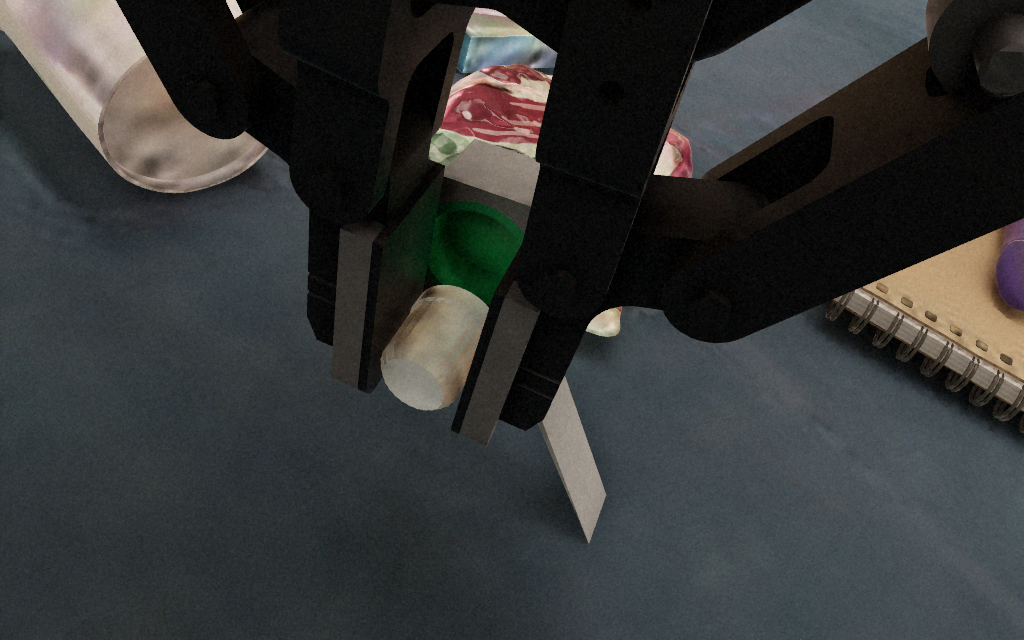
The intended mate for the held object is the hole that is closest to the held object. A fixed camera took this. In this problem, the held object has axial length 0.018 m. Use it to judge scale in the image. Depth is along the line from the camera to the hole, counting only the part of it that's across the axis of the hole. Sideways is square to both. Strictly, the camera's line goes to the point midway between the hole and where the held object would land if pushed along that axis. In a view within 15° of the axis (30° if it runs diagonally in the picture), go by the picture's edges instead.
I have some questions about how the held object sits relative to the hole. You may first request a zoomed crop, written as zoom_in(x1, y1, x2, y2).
zoom_in(360, 140, 640, 420)
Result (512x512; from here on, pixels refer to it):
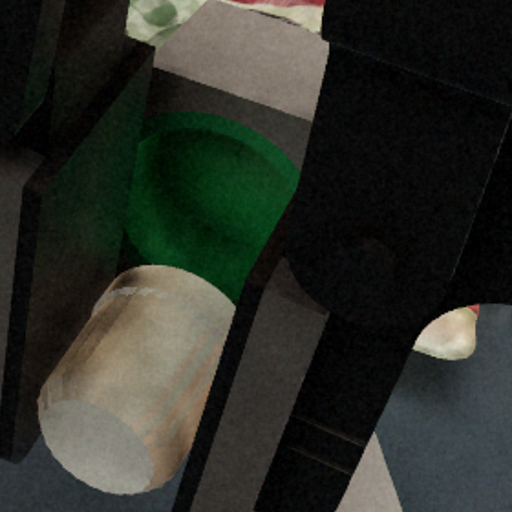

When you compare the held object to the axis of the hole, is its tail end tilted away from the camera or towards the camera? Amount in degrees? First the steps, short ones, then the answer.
If it were straight, the held object would be seen about 44° from end-on
It's seen about 49° from end-on
Its tail end leans 49 - 44 = 5° away from the camera, so its leading end points towards the camera
=> Away, 5 deg

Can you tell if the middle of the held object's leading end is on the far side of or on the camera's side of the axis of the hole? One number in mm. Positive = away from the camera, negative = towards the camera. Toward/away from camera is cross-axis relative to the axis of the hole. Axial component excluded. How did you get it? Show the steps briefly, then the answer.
Leading end at (178, 326), hole at (208, 216)
Gap along the axis ≈ 6.6 mm
Pushed straight in, it lands at (204, 290)
Its miss has a component of 62.8 px away from the camera
Scale that way ≈ 7.48 px/mm
Offset = 62.8 / 7.48 = 8.4 mm
=> 8.4

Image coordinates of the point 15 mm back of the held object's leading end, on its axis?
(108, 427)

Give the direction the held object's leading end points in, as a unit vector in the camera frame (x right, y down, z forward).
[0.38, -0.63, 0.68]

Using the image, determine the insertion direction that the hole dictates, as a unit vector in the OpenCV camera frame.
[0.35, -0.57, 0.75]
